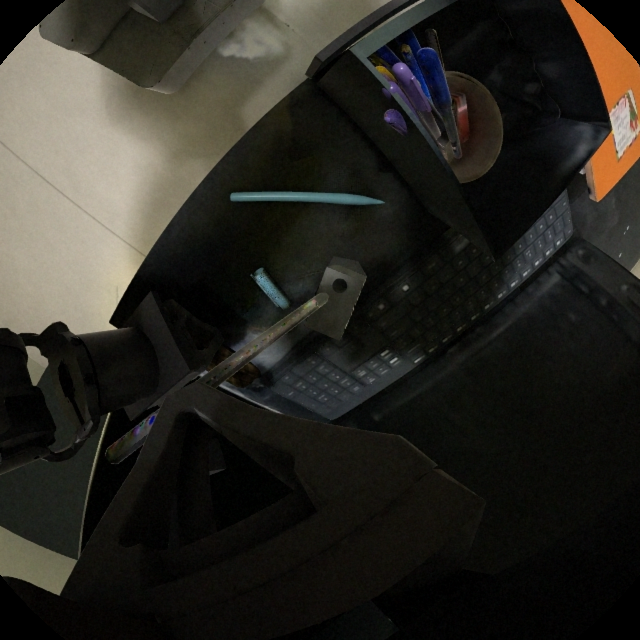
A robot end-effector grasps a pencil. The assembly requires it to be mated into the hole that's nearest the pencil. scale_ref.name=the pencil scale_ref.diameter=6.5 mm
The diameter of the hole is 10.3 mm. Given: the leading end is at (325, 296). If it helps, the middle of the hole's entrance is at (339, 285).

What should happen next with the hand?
Tilt the pencil's rear end 20.1 degrees right and 14.7 degrees up in the image, pivoting on its leading end. Shift the pencil 3.7 mm right and 2.7 mm up in the image. Then push it straight in.
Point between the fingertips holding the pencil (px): (191, 395)
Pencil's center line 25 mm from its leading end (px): (300, 314)
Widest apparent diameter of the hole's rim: 15 px
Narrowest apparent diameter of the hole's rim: 14 px
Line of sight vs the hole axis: 9.4 degrees
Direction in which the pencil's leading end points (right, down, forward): [0.52, -0.43, 0.74]
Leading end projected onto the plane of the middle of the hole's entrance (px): (334, 289)
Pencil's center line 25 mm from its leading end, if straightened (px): (315, 303)
